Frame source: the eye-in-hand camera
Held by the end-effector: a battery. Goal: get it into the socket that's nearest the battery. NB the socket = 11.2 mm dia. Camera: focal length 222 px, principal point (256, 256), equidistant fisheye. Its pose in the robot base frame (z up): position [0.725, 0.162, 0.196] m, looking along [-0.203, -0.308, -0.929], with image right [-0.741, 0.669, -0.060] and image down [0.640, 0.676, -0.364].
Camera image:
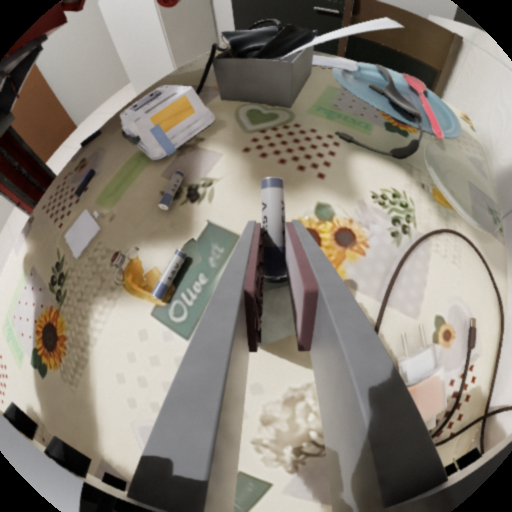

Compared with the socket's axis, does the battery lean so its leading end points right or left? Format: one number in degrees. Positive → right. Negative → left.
1
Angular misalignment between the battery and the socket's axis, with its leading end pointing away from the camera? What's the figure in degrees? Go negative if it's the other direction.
-8
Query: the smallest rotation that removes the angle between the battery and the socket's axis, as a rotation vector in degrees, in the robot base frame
[-6, 5, 0]
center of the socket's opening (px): (275, 279)
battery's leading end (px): (275, 279)
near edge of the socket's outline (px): (276, 283)
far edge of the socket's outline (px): (275, 276)
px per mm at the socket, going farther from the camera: 0.6
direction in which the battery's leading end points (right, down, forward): [0.03, 1.00, 0.05]
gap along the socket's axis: 1 mm
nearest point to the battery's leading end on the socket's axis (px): (275, 276)
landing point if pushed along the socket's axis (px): (275, 281)
